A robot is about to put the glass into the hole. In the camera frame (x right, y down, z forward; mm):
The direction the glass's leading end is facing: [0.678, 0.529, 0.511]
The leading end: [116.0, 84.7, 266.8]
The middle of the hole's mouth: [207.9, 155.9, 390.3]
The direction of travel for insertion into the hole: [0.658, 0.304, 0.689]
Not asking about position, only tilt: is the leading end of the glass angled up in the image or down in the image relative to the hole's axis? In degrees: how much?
down, 16°
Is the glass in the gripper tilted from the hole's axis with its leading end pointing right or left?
right
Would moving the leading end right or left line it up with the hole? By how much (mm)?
left, 24.1 mm
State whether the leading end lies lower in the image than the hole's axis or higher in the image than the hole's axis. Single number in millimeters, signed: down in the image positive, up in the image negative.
-15.2
